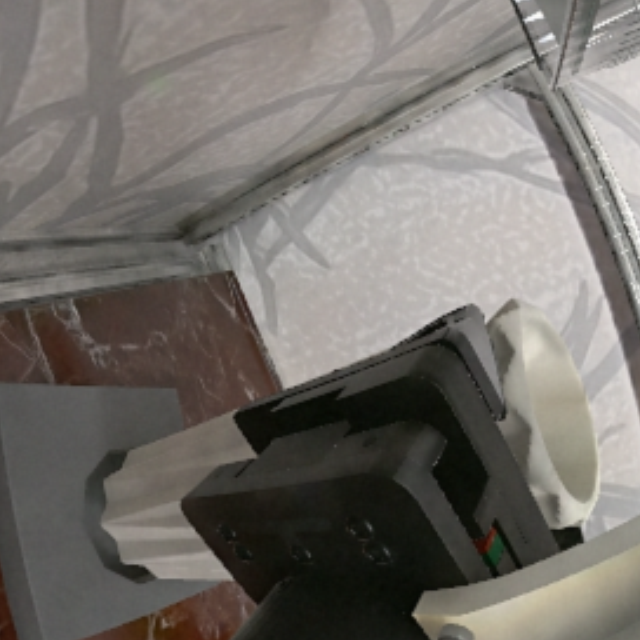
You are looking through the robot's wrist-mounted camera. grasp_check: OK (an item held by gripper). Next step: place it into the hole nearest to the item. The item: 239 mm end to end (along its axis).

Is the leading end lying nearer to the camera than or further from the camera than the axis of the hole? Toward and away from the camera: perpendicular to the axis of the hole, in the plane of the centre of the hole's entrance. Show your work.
Leading end at (159, 511), hole at (139, 514)
Gap along the axis ≈ 14.4 mm
Pushed straight in, it lands at (144, 513)
Its miss has a component of 4.3 px further from the camera
Scale that way ≈ 1.18 px/mm
Offset = 4.3 / 1.18 = 3.6 mm
So: Further

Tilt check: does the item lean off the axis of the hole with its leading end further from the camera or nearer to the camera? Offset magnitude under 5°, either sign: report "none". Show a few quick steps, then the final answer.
Leading end at (159, 511)
50 mm back along its center line: (205, 504)
If it were straight, that would be at (223, 500)
The difference has a component of 15.5 px nearer to the camera
At about 1.19 px/mm, that's 15.5 / 1.19 = 13.0 mm
Its back end leans asin(13.0 / 50) = 15° that way, so its leading end points further from the camera
So: Further

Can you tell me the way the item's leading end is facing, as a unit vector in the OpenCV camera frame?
[-0.61, 0.42, 0.67]

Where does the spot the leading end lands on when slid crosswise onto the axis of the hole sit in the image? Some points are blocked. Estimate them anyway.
(155, 512)
